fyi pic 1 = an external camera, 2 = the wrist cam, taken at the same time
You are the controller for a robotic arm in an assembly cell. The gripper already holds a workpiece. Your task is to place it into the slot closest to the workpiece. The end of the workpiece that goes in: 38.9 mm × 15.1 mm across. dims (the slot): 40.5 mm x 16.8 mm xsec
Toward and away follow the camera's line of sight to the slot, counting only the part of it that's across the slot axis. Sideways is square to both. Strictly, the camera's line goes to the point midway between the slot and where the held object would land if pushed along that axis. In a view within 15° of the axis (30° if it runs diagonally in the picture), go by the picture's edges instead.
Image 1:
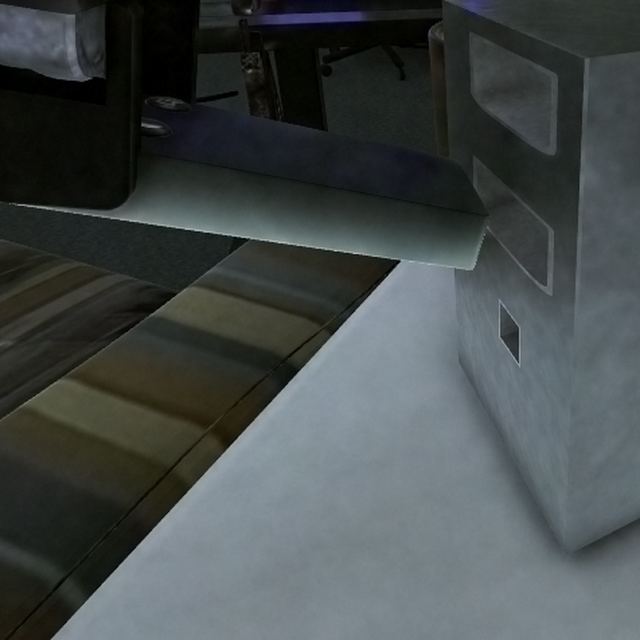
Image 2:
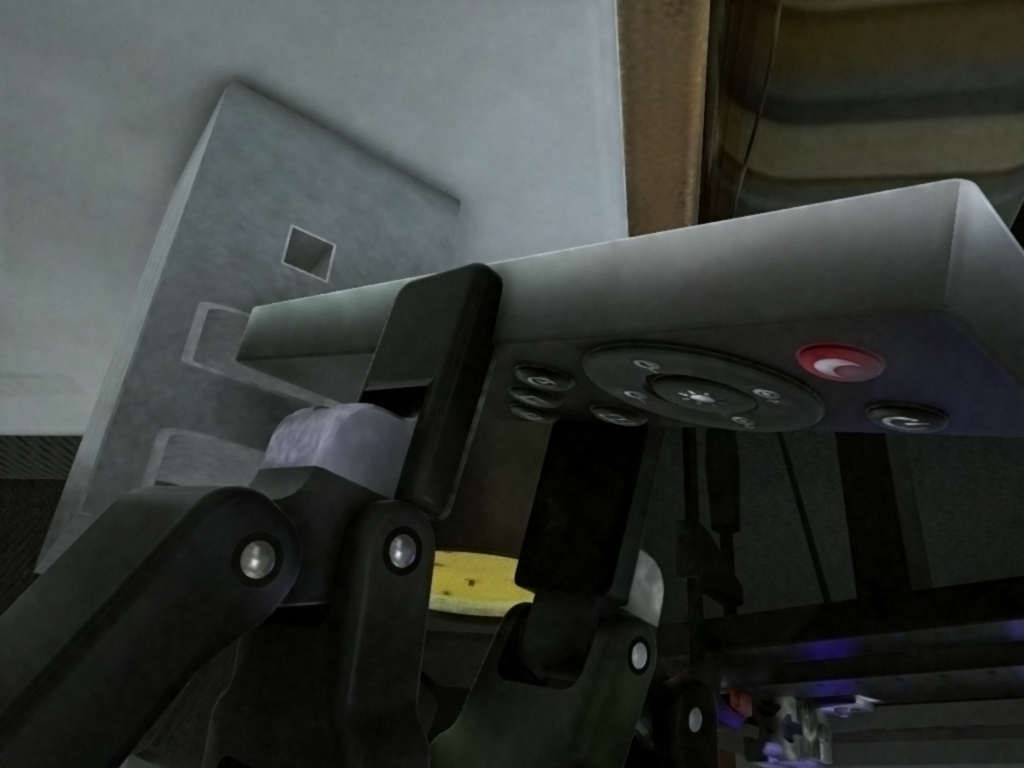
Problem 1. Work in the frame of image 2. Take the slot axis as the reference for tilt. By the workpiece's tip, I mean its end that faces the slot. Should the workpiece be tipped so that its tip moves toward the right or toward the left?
Its tip should move toward the right.

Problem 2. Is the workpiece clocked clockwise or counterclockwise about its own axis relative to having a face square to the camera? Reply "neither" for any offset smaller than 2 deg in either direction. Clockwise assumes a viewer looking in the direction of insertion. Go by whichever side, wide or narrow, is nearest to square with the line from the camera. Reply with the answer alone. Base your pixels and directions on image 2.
Clockwise

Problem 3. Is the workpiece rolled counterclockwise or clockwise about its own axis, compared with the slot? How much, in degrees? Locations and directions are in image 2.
Counterclockwise, 2.4 deg

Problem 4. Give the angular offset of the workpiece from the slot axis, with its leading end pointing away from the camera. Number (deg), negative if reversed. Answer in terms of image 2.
12.6

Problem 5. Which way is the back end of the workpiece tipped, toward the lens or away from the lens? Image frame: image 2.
Toward the lens

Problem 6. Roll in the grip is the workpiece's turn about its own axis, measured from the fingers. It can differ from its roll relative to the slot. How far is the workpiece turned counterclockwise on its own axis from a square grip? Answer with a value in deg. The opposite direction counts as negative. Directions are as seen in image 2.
6.5

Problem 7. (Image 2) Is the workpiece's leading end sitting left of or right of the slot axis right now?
Right
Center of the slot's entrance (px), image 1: [508, 221]
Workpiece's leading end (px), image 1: [465, 212]
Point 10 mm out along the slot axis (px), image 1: [470, 230]
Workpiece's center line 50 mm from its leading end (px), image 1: [250, 173]
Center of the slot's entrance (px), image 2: [283, 361]
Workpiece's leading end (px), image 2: [315, 361]
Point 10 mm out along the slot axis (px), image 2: [299, 344]
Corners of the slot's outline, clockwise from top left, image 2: [210, 301], [362, 361], [351, 417], [192, 360]
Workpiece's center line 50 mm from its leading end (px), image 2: [441, 353]
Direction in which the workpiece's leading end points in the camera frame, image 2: [-0.67, 0.01, 0.74]
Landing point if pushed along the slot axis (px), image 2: [300, 375]
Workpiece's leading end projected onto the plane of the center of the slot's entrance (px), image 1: [499, 204]

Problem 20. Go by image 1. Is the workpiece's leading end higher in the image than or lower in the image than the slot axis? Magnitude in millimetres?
Higher, 4.5 mm

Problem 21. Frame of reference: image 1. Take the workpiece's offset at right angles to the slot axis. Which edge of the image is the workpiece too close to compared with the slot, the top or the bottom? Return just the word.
top
